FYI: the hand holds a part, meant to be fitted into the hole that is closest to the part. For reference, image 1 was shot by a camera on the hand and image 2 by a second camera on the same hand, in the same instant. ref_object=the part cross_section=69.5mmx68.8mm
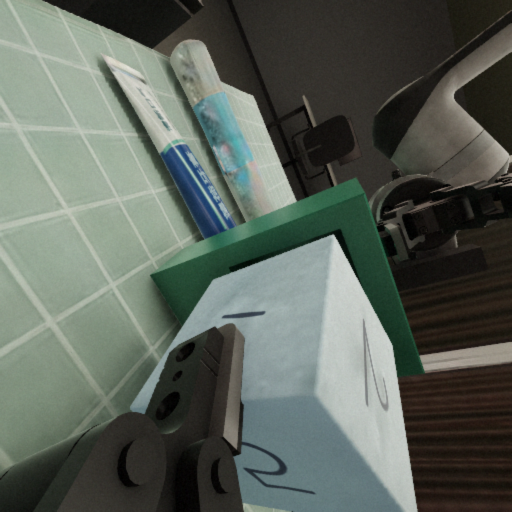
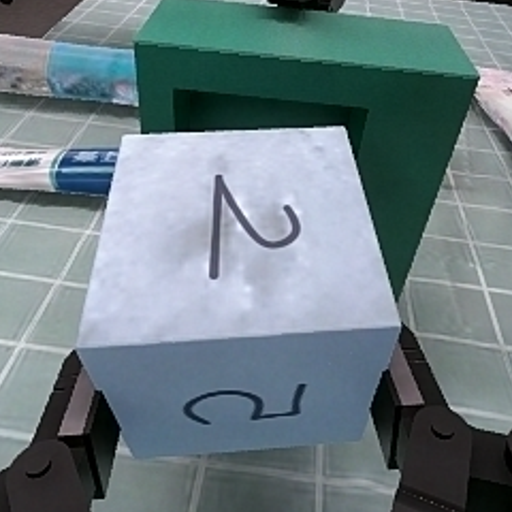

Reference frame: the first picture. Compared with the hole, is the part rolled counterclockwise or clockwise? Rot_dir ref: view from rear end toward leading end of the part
Counterclockwise

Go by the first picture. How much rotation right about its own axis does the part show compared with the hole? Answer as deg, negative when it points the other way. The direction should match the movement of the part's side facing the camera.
-5

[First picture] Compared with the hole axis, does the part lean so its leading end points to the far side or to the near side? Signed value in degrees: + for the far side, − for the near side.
-10

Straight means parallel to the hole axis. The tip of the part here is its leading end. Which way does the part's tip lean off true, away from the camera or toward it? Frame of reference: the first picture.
Toward

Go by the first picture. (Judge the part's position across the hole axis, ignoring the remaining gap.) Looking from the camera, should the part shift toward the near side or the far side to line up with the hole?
Far side

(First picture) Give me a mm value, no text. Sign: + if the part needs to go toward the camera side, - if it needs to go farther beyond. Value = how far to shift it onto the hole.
-8.2
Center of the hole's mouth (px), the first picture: (302, 300)
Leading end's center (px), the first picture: (299, 310)
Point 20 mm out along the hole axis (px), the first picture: (299, 320)
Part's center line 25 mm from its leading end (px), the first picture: (291, 350)
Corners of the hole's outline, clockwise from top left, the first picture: (228, 267), (340, 228), (380, 334), (274, 354)
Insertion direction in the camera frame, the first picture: [0.24, -0.41, 0.88]
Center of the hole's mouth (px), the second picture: (263, 175)
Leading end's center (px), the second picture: (239, 204)
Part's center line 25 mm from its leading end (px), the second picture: (241, 261)
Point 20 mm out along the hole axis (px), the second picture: (260, 208)
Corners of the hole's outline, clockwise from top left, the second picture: (172, 88), (368, 108), (337, 246), (177, 231)
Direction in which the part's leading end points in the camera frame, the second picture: [-0.08, -0.68, 0.73]
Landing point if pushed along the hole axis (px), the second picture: (245, 167)
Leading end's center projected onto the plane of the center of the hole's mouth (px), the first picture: (303, 288)

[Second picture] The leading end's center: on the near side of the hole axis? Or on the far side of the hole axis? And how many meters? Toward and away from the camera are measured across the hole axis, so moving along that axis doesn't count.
0.0030 m to the near side

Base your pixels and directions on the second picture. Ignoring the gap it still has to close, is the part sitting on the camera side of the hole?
Yes

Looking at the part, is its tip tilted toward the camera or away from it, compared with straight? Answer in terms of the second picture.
toward
